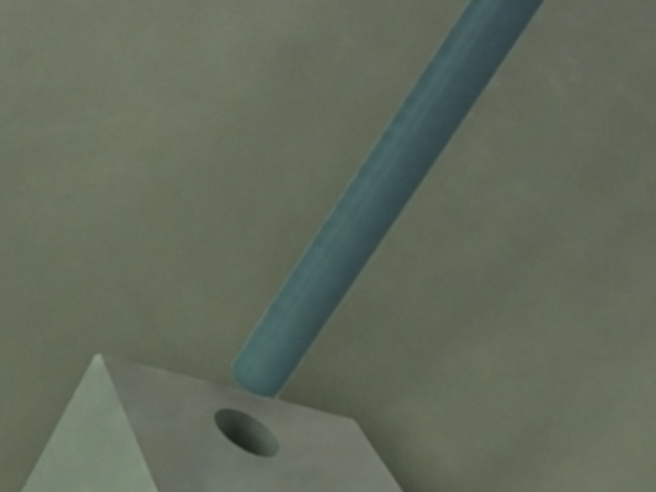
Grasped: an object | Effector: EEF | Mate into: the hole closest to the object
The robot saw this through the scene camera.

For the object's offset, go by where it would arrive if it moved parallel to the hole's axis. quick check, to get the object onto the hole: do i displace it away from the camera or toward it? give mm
away from the camera, 1.3 mm

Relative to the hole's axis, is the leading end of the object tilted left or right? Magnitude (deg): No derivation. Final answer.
Left, 1°

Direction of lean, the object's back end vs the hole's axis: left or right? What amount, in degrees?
Right, 1°

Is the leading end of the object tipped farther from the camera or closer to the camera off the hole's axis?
Closer

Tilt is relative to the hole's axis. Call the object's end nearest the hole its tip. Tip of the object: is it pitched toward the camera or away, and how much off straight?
Toward, 3°

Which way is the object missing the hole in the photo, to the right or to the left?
It's missing it to the left.

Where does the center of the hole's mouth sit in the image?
(247, 432)

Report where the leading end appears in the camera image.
(251, 385)

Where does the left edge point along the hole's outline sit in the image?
(215, 412)

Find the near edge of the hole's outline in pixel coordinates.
(238, 447)

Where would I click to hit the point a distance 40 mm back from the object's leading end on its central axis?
(450, 85)

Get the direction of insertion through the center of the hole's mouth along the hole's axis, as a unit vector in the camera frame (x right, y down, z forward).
[-0.49, 0.78, 0.39]

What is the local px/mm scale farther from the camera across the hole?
3.6

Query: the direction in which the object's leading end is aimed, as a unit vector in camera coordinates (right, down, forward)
[-0.52, 0.78, 0.34]

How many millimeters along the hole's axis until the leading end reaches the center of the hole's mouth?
6.1 mm

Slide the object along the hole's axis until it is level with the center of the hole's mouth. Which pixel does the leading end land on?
(226, 425)

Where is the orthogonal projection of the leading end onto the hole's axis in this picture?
(272, 393)

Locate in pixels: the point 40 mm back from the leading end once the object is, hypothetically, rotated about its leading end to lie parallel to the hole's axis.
(441, 80)
